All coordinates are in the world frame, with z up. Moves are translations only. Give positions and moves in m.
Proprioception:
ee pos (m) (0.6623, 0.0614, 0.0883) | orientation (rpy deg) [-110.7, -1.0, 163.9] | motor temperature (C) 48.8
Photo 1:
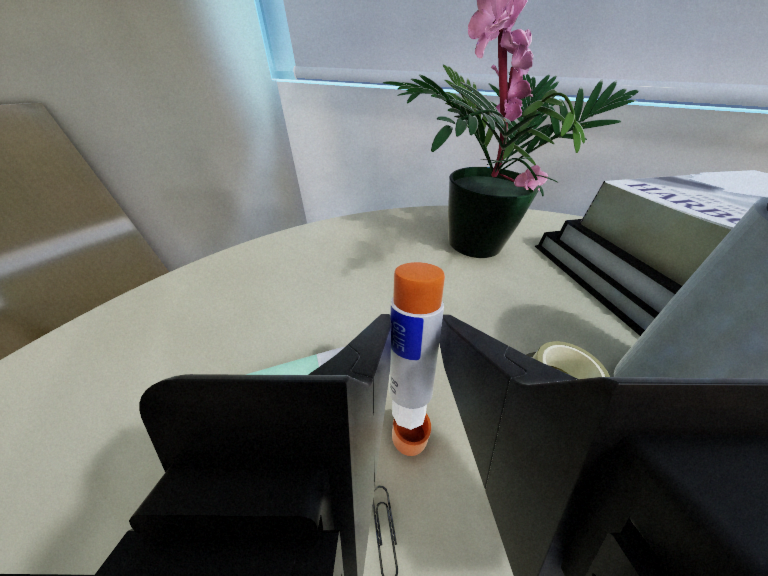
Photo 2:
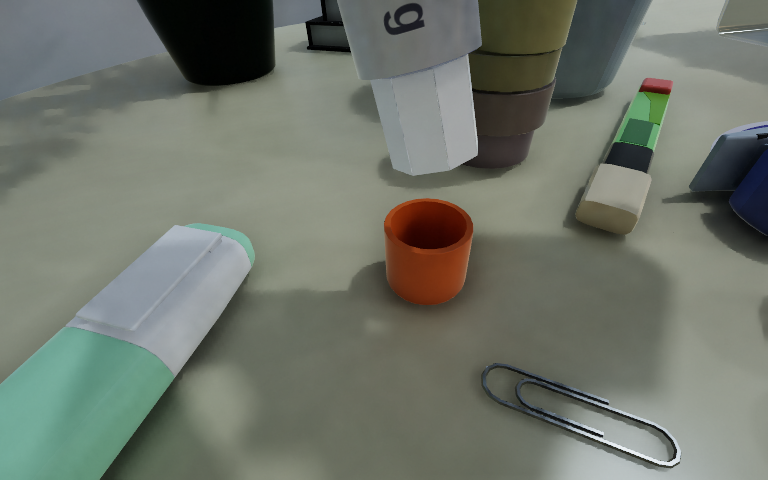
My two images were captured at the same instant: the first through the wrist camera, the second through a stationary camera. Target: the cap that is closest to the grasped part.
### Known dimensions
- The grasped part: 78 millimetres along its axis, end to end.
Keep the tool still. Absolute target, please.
(0.6623, 0.0614, 0.0883)
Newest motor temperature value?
48.8 C
